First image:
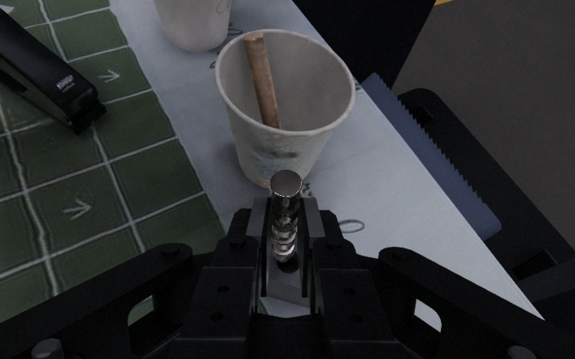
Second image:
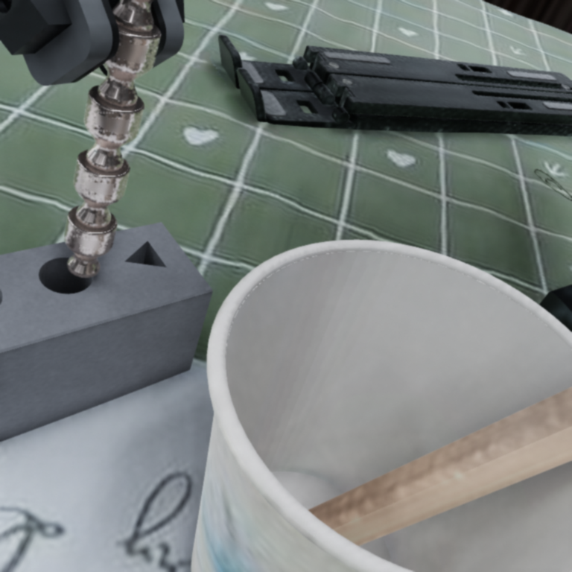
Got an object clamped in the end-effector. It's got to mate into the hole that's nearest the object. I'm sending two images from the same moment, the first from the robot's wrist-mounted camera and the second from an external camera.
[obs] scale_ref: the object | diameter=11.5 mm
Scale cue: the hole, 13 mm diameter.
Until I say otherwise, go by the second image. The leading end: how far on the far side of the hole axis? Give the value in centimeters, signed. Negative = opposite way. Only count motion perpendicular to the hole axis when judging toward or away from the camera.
0.0
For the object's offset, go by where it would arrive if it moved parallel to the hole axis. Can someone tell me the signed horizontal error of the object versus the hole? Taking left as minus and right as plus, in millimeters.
+4 mm
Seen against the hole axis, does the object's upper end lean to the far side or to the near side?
far side
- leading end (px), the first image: [283, 255]
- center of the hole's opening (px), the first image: [288, 261]
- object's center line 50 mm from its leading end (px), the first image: [284, 216]
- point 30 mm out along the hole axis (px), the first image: [296, 241]
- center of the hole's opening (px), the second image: [66, 275]
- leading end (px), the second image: [83, 268]
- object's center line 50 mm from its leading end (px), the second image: [119, 86]
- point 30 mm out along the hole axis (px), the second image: [73, 179]
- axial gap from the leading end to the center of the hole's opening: 0.2 cm
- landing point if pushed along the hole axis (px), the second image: [82, 275]
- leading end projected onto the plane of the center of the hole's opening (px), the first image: [282, 256]
